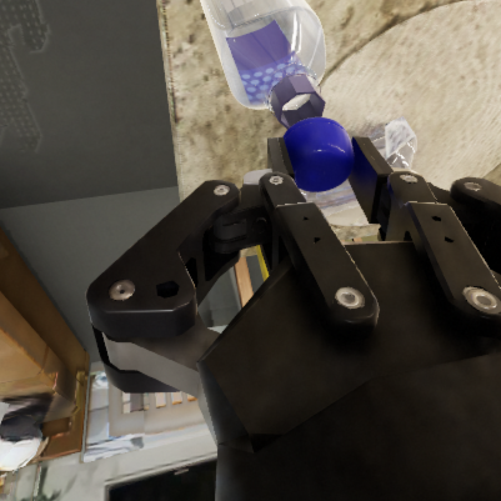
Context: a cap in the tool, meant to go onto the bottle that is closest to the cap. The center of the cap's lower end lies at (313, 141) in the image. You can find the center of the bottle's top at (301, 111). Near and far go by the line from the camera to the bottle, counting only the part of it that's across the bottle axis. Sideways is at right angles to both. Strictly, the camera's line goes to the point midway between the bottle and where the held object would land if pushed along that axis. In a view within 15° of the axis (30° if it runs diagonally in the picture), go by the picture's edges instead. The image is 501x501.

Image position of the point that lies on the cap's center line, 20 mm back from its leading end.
(320, 172)

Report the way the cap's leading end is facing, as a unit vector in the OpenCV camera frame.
[-0.01, -0.71, 0.71]

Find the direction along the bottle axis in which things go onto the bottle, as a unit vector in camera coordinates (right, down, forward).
[-0.21, -0.69, 0.69]

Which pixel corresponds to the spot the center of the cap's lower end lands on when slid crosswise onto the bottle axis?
(320, 147)

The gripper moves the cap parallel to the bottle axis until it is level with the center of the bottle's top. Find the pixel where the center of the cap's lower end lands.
(295, 106)

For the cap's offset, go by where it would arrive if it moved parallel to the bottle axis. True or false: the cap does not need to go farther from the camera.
False

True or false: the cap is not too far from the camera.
True

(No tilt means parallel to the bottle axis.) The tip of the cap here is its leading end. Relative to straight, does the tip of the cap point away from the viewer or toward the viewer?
away

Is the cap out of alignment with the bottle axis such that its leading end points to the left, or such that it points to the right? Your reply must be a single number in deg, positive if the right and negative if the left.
+10

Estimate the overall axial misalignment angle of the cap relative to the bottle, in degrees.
11°
